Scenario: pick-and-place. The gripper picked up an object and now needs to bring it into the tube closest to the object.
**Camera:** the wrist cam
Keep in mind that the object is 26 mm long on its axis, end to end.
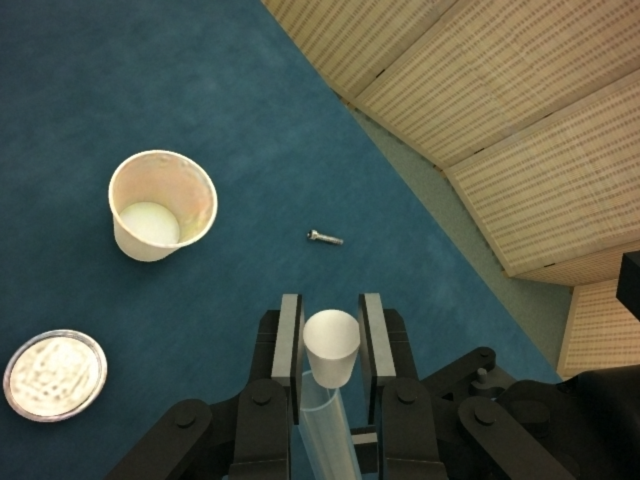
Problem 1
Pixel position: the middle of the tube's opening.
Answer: (312, 388)
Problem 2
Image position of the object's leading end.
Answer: (331, 371)
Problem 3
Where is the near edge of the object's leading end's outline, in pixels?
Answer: (336, 389)
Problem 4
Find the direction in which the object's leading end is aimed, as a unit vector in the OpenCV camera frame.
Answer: [0.01, 0.73, 0.68]
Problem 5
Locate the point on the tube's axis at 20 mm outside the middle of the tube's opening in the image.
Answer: (302, 352)
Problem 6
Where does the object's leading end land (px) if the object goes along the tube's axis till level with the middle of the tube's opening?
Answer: (335, 386)
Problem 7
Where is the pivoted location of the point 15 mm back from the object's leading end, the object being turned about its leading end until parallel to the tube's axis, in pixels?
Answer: (324, 342)
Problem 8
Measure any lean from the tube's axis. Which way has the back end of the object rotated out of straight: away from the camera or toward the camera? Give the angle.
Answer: Toward the camera, 16°
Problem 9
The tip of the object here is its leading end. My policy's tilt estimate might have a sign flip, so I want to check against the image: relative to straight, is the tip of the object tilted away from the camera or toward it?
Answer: The tip is tilted away from the camera.
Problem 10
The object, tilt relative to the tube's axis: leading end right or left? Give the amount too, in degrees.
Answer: 7° left
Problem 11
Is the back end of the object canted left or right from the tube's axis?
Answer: Right
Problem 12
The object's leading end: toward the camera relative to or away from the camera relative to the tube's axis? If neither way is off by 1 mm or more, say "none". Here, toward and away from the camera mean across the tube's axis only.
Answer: Toward
